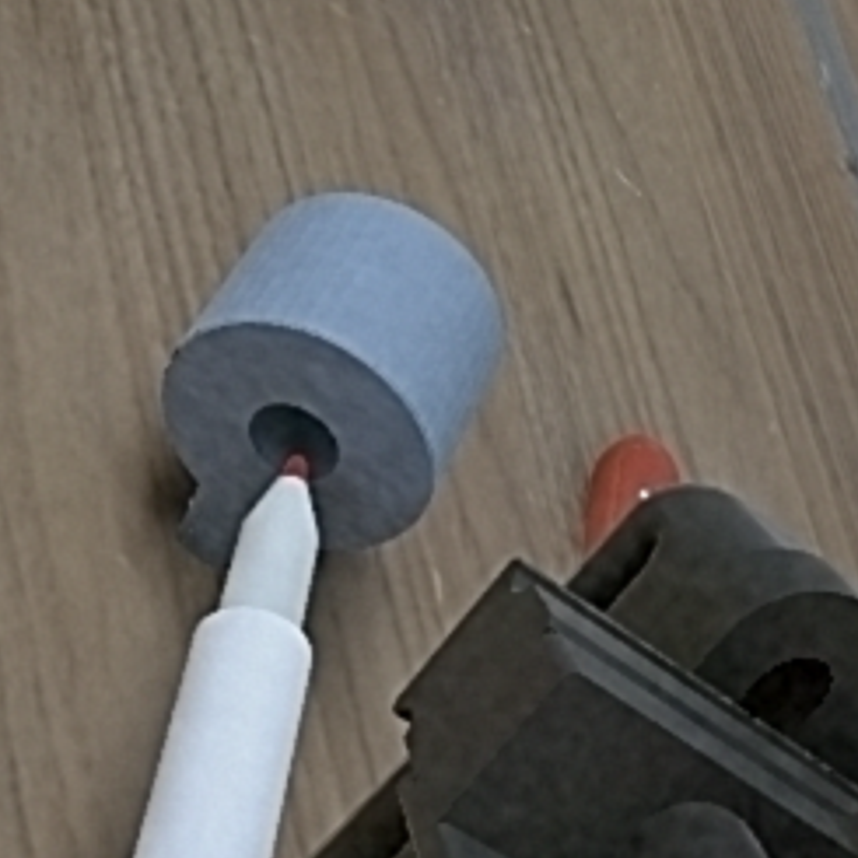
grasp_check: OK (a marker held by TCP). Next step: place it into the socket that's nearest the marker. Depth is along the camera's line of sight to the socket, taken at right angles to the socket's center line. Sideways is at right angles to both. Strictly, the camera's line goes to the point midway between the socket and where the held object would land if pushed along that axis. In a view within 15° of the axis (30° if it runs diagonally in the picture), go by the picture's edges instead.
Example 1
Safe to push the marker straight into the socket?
Not yet. Tilt the marker's rear end 11.7 deg left and 6.6 deg to the far side, pivoting on its leading end. Shift the marker 1.7 mm left. Then push it straight in.

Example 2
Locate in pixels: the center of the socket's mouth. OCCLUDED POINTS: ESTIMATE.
[293, 442]

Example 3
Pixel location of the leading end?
[298, 457]

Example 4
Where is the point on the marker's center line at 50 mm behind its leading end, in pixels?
[237, 714]

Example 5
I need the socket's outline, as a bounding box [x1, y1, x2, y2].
[248, 403, 339, 480]

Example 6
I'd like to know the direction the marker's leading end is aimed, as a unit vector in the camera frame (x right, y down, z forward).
[0.15, -0.71, 0.68]

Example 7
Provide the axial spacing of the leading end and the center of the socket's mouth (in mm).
2.1 mm

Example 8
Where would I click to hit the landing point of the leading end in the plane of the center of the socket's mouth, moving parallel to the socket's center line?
[303, 447]

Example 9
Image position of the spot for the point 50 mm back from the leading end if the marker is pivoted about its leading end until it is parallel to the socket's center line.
[151, 701]

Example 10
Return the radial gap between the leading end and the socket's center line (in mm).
1.7 mm

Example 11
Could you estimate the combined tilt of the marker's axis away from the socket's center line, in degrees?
13.4 deg
